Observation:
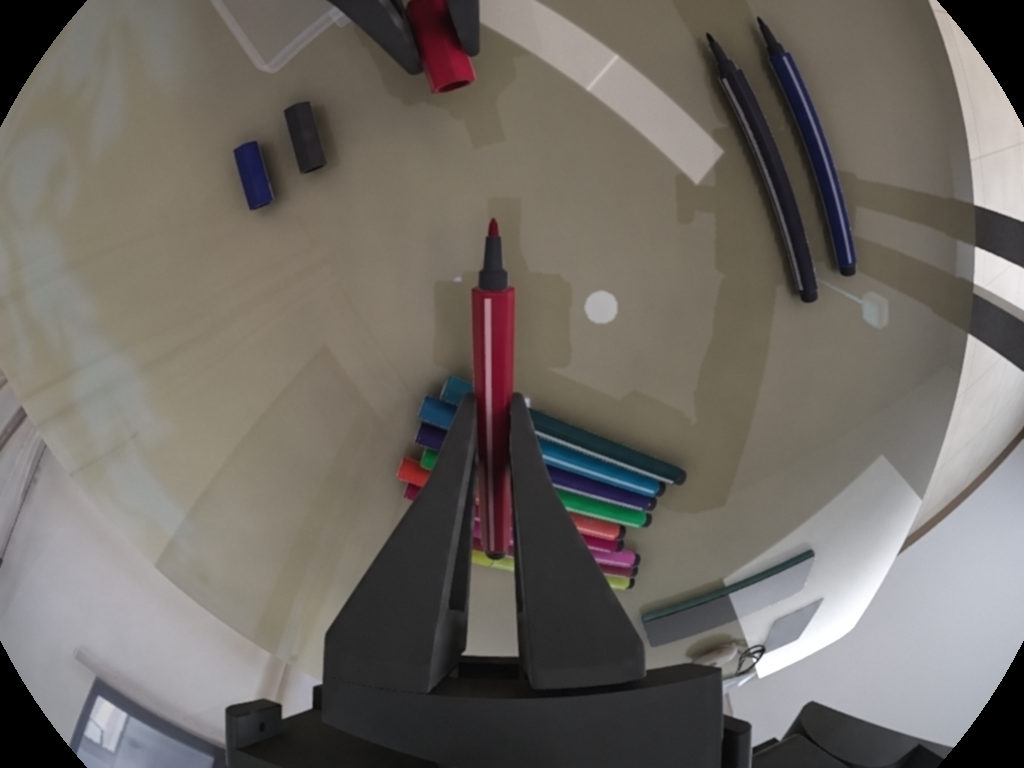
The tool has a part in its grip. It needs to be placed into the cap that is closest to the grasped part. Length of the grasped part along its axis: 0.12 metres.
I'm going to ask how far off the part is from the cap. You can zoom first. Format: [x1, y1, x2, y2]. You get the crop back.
[290, 20, 620, 350]
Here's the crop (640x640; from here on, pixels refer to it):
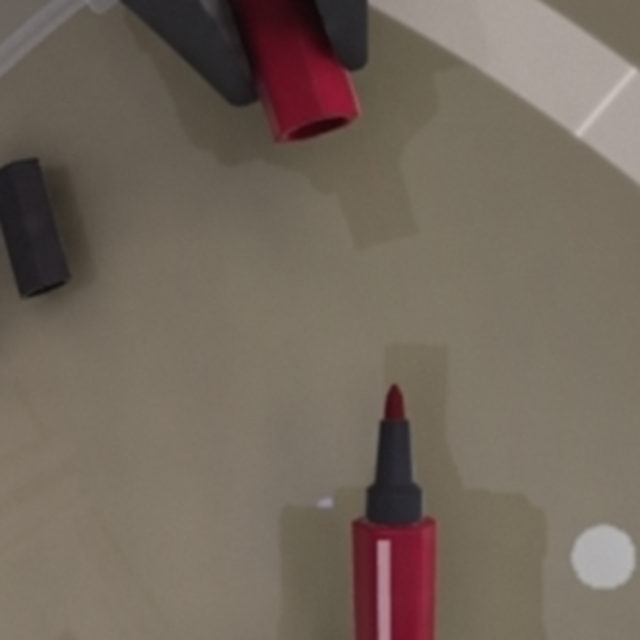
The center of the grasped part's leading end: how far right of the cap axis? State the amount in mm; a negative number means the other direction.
-0.3
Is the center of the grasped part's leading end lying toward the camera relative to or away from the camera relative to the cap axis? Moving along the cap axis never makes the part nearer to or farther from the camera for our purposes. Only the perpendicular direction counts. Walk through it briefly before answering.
Leading end at (394, 383), cap at (317, 128)
Gap along the axis ≈ 35.3 mm
Pushed straight in, it lands at (311, 117)
Its miss has a component of 12.8 px toward the camera
Scale that way ≈ 1.83 px/mm
Offset = 12.8 / 1.83 = 7.0 mm
Final answer: Toward
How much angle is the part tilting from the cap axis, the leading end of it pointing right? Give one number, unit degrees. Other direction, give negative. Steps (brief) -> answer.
Leading end at (394, 383)
20 mm back along its center line: (394, 537)
If it were straight, that would be at (438, 530)
The difference has a component of 44.2 px left
At about 7.74 px/mm, that's 44.2 / 7.74 = 5.7 mm
Its rear end leans asin(5.7 / 20) = 17° that way, so its leading end points right
Final answer: 17
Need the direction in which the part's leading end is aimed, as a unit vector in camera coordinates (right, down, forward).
[0.02, -0.88, -0.48]
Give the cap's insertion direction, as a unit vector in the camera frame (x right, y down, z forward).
[-0.27, -0.82, -0.50]
